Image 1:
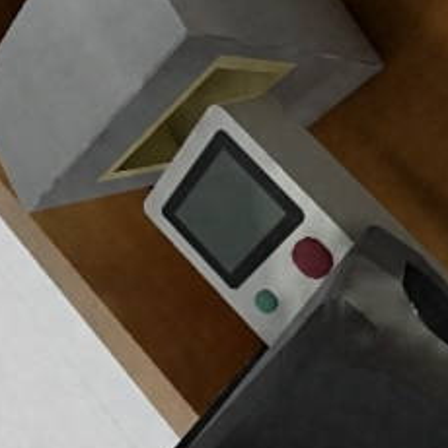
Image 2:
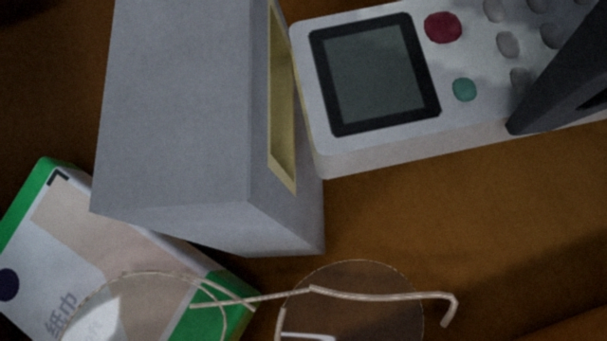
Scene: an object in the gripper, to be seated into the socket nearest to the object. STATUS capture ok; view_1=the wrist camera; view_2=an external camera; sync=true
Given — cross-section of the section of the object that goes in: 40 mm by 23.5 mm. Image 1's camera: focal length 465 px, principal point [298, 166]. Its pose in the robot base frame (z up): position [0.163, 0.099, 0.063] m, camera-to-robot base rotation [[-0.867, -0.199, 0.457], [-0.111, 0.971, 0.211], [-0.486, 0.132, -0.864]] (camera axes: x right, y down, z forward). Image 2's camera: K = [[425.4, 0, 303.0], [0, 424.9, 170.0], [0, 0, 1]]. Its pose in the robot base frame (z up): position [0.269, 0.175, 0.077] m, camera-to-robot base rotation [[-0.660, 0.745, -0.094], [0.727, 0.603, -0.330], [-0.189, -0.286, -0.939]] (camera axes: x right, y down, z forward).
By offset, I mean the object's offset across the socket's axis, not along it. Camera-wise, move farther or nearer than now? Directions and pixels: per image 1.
Nearer

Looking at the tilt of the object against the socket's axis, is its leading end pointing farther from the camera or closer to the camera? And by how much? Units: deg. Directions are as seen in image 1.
0°

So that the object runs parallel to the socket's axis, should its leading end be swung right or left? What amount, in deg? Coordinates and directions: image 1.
right, 13°

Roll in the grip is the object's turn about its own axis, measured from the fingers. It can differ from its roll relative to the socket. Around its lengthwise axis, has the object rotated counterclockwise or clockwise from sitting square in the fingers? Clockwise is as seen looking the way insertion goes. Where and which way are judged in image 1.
counterclockwise

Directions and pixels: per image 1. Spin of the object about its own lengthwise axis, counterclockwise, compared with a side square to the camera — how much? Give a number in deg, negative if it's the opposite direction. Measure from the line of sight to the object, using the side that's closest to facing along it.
36

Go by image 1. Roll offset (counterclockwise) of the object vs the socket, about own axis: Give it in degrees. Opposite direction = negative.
2

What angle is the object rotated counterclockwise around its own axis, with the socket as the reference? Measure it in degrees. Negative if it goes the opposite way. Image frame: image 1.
2
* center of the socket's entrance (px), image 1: [198, 122]
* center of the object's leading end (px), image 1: [202, 147]
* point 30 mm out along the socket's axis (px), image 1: [254, 218]
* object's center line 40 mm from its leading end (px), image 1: [306, 255]
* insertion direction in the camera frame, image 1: [-0.52, -0.84, 0.16]
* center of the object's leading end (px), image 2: [303, 106]
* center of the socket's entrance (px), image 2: [282, 98]
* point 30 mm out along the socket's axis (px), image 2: [386, 86]
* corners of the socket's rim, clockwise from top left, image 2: [270, 4], [291, 57], [294, 182], [270, 153]
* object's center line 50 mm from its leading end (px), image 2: [470, 71]
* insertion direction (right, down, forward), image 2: [-0.98, 0.08, 0.17]
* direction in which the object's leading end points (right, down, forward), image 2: [-0.98, 0.21, -0.01]
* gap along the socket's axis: 6.0 mm
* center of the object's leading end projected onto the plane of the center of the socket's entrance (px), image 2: [283, 108]
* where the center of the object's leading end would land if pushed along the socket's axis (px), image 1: [191, 129]
